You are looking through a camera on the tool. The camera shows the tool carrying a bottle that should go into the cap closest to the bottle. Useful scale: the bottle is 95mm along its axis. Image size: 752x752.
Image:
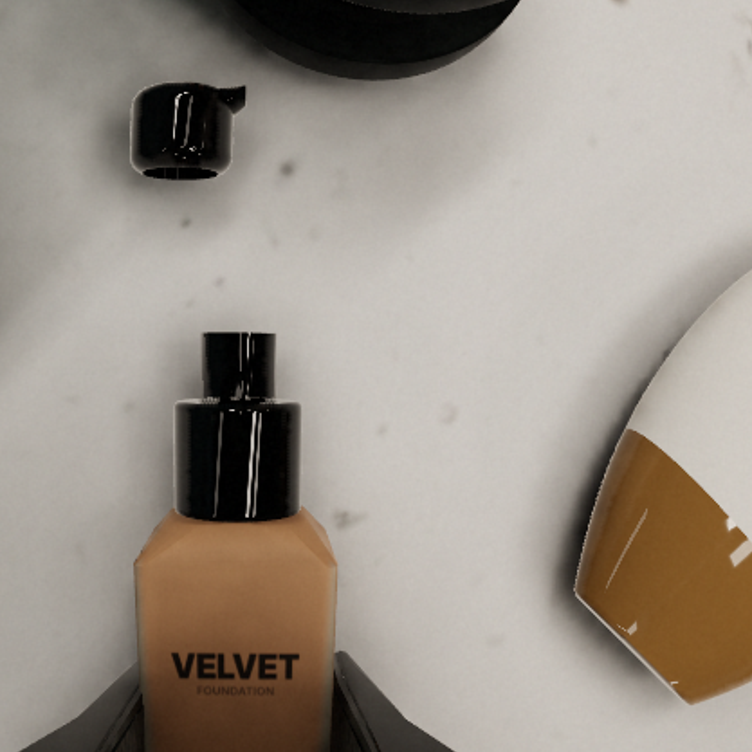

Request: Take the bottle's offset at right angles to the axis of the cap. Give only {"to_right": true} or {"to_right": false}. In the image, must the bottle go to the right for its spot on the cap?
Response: {"to_right": false}
